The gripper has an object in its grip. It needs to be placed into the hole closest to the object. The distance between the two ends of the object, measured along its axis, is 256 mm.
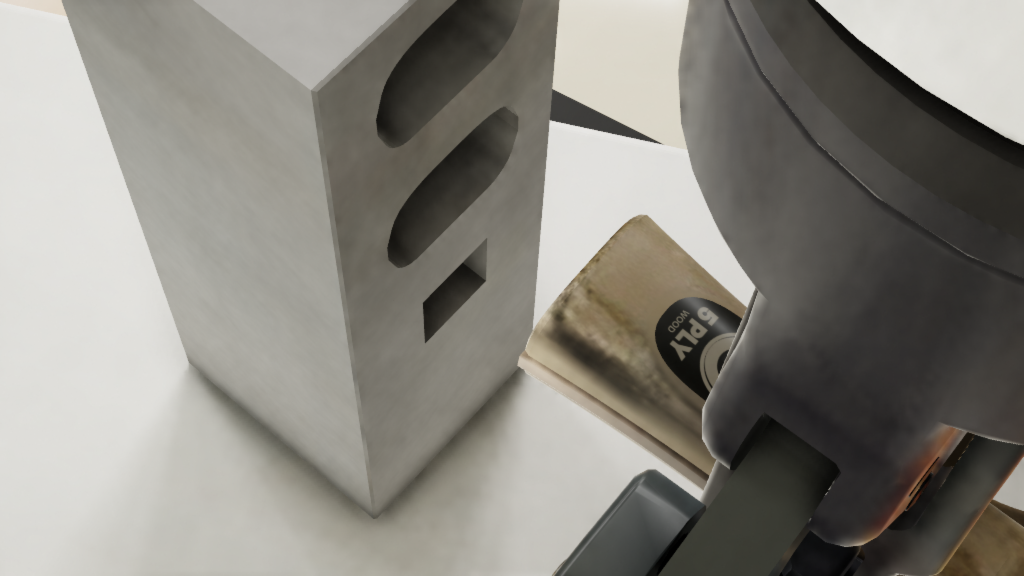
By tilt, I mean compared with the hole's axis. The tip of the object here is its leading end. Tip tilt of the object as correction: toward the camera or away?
As correction, the tip should be tilted 4° away from the camera.
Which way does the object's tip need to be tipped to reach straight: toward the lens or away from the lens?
Away from the lens, by 4°.
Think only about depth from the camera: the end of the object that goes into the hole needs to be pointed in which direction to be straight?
Away from the camera
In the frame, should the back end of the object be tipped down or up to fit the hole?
up
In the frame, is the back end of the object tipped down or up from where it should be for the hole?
down
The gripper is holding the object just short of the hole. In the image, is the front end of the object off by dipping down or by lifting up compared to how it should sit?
up
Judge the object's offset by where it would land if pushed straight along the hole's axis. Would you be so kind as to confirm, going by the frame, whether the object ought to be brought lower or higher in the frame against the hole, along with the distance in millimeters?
Higher, 0.6 mm
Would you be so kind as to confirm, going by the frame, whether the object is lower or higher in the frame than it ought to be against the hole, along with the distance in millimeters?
Lower, 0.6 mm
